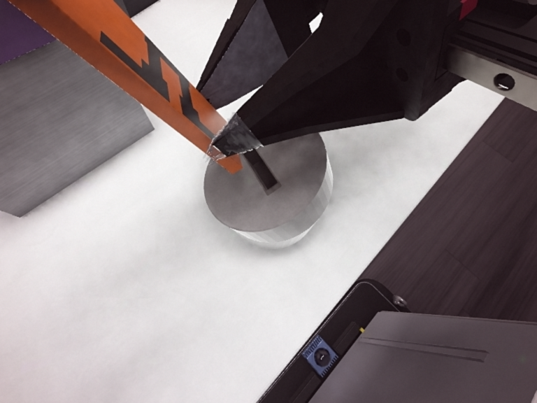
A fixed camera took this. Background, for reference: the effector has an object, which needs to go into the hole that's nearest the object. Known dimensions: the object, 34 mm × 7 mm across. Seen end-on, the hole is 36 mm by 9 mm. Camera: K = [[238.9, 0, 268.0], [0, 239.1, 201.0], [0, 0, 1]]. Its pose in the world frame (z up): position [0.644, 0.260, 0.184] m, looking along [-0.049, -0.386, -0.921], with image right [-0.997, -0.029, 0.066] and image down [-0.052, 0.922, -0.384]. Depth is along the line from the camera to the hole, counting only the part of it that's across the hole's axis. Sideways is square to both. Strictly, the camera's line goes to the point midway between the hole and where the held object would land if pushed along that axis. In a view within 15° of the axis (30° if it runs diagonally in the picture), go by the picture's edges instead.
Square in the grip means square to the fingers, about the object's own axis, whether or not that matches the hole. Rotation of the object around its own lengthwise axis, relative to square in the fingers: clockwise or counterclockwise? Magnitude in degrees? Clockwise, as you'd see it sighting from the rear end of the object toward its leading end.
Clockwise, 14°
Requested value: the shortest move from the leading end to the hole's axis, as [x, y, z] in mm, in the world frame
[-4.8, -2.4, 2.2]
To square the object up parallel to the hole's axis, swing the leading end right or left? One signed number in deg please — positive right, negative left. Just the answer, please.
-4
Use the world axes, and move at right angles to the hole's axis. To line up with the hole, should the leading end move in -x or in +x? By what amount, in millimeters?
-x, 5 mm
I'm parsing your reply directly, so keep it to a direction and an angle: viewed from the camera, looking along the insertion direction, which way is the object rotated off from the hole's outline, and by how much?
clockwise 11°
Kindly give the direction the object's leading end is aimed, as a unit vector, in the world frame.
[-0.49, -0.03, -0.87]
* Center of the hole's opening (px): [259, 167]
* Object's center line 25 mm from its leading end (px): [201, 120]
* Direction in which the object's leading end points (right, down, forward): [0.43, 0.34, 0.84]
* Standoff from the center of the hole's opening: 28 mm
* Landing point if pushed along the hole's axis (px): [251, 171]
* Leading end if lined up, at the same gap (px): [239, 142]
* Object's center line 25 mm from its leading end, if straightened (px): [204, 118]
